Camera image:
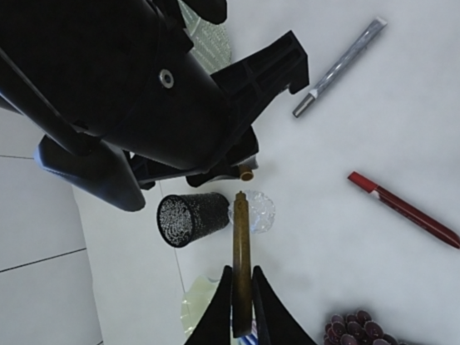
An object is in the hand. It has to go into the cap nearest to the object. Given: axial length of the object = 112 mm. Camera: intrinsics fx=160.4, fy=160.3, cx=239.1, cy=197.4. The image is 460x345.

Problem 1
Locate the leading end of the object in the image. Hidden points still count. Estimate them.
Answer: (240, 190)
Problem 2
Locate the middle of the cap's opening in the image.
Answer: (247, 177)
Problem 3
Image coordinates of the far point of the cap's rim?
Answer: (247, 180)
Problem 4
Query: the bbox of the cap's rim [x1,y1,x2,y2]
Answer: [241, 173, 252, 180]
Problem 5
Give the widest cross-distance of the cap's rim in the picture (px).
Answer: 11
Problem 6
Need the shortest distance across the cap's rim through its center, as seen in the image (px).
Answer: 7
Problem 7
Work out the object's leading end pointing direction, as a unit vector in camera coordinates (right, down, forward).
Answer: [-0.01, -0.86, 0.51]
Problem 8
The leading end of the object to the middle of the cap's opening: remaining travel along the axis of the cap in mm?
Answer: 17.1 mm
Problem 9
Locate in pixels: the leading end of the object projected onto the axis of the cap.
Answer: (249, 189)
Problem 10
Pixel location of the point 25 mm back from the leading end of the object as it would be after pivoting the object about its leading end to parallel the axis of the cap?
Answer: (244, 212)
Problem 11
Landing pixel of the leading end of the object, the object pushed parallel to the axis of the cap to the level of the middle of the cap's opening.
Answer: (238, 178)
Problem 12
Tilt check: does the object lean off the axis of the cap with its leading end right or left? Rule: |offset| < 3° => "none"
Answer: Right
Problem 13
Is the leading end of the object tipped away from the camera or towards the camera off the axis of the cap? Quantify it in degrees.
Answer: 3° towards
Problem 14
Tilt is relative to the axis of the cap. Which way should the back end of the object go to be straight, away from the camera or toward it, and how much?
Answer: Toward the camera, 3 degrees.
